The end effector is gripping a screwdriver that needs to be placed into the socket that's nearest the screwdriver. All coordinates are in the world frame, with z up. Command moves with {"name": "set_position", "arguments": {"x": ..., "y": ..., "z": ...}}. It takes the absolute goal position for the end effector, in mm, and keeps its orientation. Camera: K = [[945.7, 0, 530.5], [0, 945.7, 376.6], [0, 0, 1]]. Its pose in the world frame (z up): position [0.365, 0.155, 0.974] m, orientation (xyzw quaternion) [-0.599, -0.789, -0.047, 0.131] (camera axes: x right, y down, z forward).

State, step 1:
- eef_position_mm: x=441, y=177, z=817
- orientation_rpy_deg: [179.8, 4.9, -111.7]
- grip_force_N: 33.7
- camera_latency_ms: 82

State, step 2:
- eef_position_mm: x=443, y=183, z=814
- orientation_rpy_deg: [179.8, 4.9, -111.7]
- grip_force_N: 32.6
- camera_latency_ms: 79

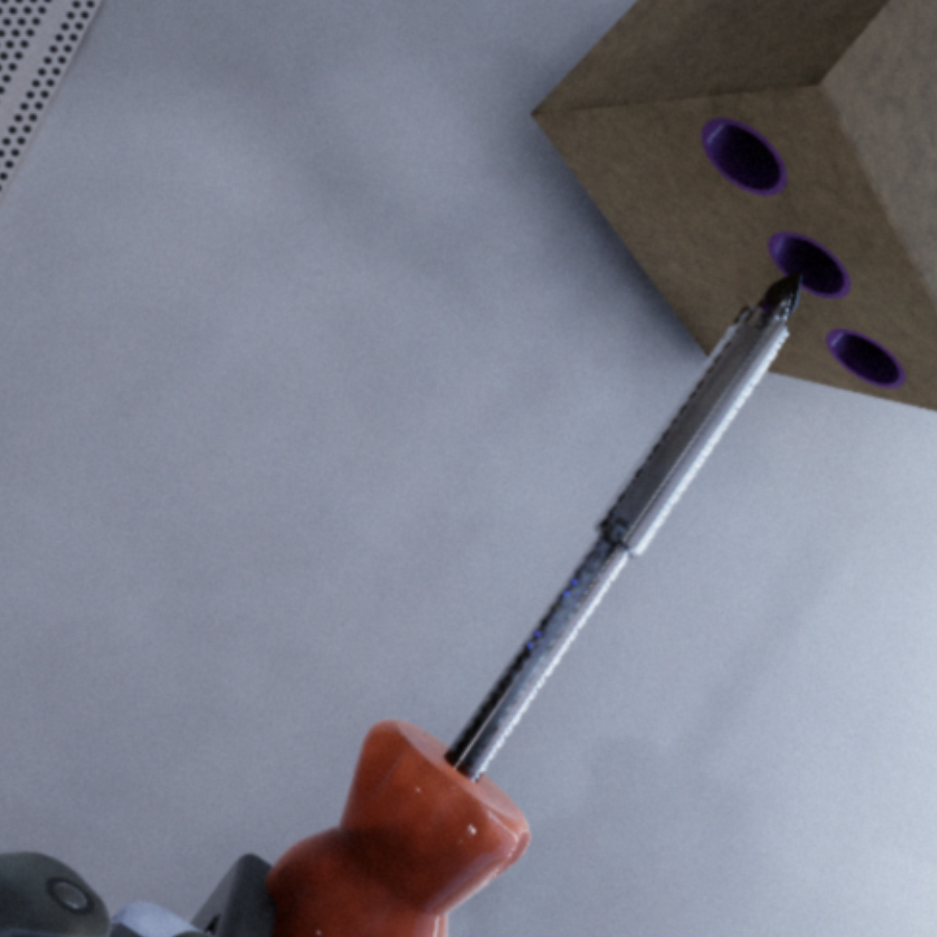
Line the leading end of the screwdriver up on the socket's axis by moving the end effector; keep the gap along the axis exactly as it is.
{"name": "set_position", "arguments": {"x": 444, "y": 185, "z": 809}}

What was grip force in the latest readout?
32.6 N
